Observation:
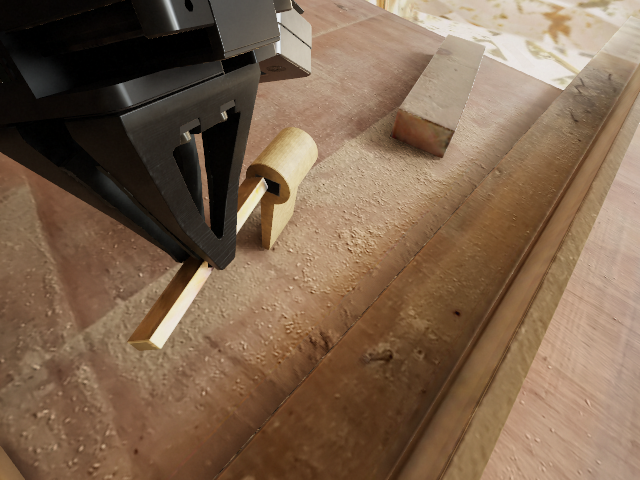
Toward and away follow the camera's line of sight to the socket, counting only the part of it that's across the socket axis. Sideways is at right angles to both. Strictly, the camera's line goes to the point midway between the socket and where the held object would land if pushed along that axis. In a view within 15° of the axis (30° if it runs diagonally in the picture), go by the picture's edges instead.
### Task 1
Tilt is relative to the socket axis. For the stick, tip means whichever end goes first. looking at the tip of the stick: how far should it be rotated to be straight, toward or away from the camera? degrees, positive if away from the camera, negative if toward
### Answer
-3°
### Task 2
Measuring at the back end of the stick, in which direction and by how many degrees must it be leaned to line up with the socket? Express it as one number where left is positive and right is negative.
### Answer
+3°
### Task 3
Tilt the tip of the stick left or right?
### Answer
Right
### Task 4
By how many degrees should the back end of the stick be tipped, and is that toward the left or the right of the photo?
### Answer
3°, toward the left.
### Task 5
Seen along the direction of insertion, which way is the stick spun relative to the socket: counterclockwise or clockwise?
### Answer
It's spun counterclockwise.
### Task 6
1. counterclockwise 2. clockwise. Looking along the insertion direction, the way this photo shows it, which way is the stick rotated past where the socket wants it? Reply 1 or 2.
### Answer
1
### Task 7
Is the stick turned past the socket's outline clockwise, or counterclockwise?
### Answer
counterclockwise
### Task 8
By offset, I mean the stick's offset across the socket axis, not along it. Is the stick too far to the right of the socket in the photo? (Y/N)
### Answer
N
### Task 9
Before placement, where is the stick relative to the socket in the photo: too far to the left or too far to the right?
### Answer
It's too far to the left.
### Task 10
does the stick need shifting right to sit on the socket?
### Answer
yes
